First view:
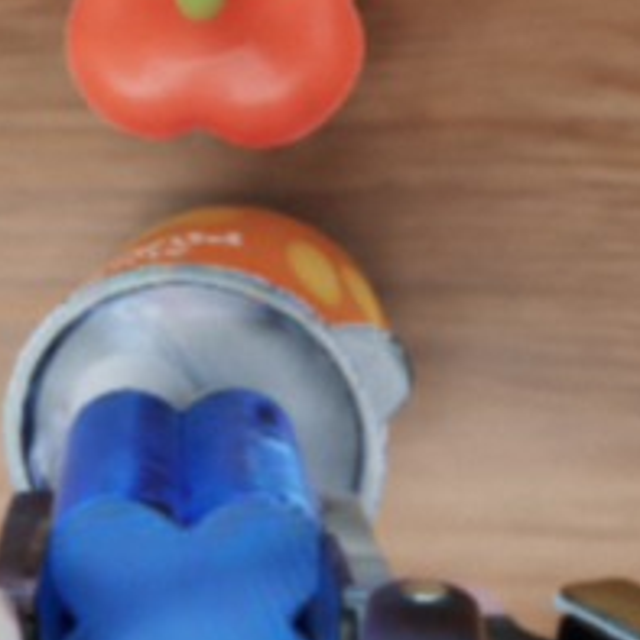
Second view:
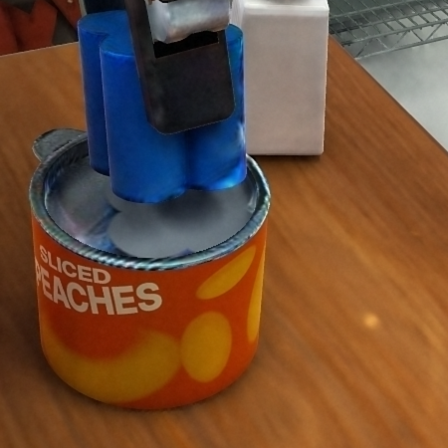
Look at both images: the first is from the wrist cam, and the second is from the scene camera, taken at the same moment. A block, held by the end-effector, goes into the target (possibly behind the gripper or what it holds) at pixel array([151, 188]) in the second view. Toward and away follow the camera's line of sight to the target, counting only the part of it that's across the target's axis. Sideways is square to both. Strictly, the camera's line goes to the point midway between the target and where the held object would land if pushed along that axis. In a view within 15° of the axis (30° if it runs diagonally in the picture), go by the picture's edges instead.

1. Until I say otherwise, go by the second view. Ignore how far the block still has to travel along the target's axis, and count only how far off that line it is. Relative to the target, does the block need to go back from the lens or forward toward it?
Forward toward the lens, 1.7 mm.

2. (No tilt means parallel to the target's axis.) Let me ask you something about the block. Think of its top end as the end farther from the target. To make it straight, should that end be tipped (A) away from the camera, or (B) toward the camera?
B

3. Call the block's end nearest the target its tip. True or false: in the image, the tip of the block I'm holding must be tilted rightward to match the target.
False

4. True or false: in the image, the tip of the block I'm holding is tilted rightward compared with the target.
True

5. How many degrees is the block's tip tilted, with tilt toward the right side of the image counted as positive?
3.5°

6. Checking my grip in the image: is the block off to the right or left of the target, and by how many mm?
Right, 4.3 mm

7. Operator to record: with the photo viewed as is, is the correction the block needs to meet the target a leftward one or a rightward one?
Leftward

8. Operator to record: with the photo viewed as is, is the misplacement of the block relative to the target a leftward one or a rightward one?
Rightward
